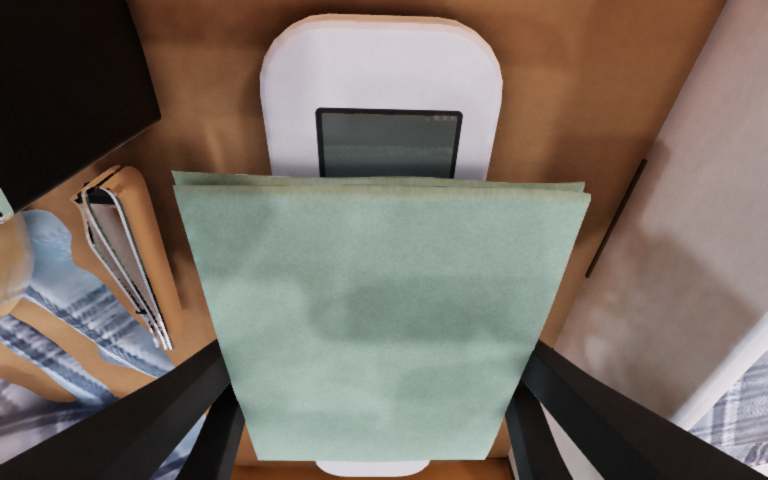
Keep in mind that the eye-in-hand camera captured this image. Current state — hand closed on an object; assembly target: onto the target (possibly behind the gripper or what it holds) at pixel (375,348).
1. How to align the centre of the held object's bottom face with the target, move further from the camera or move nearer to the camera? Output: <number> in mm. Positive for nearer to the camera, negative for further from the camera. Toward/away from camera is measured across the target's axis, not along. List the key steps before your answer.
Leading end at [377, 345], target at [375, 348]
Gap along the axis ≈ 1.4 mm
Pushed straight on, it lands at [377, 341]
Its miss has a component of 7.1 px nearer to the camera
Scale that way ≈ 2.55 px/mm
Offset = 7.1 / 2.55 = 2.8 mm
Answer: -2.8
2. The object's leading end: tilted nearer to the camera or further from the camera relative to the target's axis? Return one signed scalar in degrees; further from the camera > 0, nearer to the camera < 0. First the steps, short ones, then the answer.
If it were straight, the object would be seen about 51° from end-on
It's seen about 52° from end-on
Its rear end leans 52 - 51 = 1° further from the camera, so its leading end points nearer to the camera
Answer: -1
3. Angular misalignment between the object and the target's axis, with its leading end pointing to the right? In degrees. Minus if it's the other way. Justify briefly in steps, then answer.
Leading end at [377, 345]
10 mm back along its center line: [377, 380]
If it were straight, that would be at [376, 380]
The difference has a component of 0.2 px to the right
At about 4.29 px/mm, that's 0.2 / 4.29 = 0.0 mm
Its rear end leans asin(0.0 / 10) = 0° that way
Answer: 0
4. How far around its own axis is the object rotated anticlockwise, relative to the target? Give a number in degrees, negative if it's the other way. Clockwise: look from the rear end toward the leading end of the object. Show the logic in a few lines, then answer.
Across its leading end, its midline runs from [233, 344] to [517, 347]
Matched to the target, that would run from [233, 344] to [517, 347]
So it's rolled about 0°
Answer: 0
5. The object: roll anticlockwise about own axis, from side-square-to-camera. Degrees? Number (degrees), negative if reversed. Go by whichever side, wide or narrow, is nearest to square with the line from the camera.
-1
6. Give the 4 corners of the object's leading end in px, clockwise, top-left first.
[179, 167], [580, 177], [482, 441], [263, 440]
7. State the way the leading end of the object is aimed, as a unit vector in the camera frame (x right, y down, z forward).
[-0.01, -0.60, 0.80]
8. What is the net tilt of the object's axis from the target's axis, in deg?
1 degree
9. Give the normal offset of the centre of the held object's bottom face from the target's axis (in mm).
2.8 mm
